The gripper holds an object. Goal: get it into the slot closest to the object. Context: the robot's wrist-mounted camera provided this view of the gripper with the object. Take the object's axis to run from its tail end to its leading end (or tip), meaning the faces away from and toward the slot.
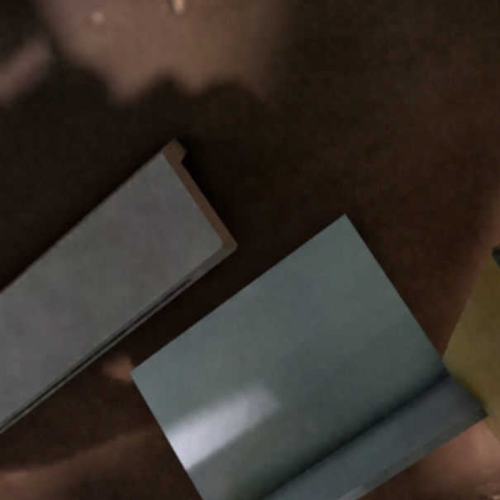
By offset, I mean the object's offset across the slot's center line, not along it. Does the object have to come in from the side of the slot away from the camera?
No

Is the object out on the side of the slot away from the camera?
No

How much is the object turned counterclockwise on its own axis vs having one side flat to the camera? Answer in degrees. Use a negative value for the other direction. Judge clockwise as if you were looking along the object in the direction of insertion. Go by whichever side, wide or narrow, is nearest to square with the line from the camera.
14

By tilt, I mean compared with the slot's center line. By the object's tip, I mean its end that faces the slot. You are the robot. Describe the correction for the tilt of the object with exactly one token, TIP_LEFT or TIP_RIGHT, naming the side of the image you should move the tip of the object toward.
TIP_RIGHT

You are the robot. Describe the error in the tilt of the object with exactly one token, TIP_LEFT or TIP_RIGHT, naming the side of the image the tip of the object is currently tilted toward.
TIP_LEFT

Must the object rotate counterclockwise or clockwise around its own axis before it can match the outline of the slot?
counterclockwise

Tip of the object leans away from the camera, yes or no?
No

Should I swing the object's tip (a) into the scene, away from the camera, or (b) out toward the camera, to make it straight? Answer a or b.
a
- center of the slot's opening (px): x=87, y=360
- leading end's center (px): x=233, y=296
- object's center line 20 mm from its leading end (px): x=291, y=377
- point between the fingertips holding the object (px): x=335, y=469
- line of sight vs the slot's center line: 78°
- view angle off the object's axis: 86°
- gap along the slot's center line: 6.5 mm
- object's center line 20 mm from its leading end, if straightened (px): x=289, y=379
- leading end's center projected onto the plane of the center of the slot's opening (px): x=216, y=270
